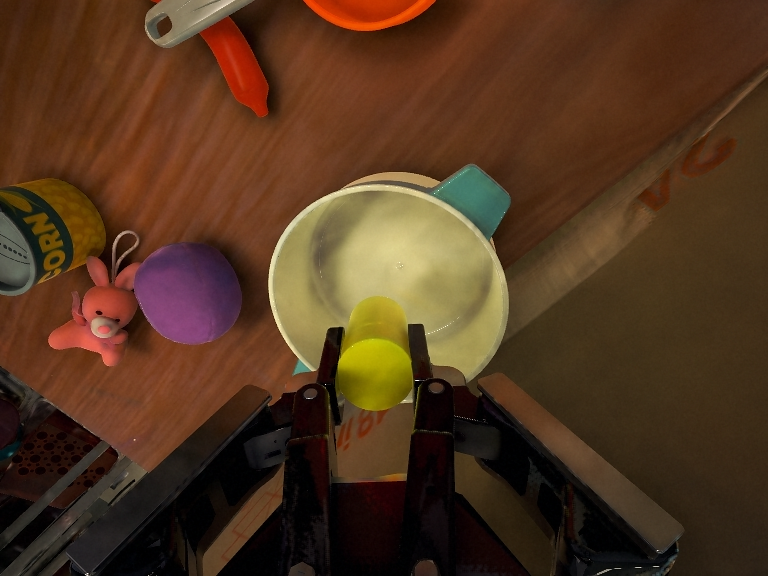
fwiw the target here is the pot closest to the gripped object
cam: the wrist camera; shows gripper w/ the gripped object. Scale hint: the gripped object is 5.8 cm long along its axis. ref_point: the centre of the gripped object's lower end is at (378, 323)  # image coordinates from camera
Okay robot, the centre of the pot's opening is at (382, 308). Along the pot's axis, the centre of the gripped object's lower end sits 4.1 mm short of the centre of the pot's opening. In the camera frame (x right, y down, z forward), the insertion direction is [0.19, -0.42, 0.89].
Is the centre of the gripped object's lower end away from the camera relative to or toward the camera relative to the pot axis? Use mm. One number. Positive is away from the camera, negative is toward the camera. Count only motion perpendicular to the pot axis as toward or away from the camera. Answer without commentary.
7.0
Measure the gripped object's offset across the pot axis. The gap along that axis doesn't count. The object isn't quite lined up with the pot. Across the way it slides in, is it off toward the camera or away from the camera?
away
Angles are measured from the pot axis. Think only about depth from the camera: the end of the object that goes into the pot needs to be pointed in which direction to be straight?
Toward the camera
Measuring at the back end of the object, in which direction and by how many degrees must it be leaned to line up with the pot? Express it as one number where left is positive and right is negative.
+5.8°
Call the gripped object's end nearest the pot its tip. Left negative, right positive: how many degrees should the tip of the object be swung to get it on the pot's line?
5.8°
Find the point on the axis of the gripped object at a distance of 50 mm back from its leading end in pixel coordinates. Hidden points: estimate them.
(375, 366)
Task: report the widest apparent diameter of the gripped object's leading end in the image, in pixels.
57 px
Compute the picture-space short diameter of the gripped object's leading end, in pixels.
54 px
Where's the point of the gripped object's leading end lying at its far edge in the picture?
(368, 348)
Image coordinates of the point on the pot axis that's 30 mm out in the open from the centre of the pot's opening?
(369, 339)
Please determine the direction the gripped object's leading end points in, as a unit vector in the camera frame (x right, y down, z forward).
[0.01, -0.25, 0.97]
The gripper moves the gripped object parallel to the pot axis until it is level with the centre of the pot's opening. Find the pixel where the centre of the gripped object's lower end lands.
(379, 319)
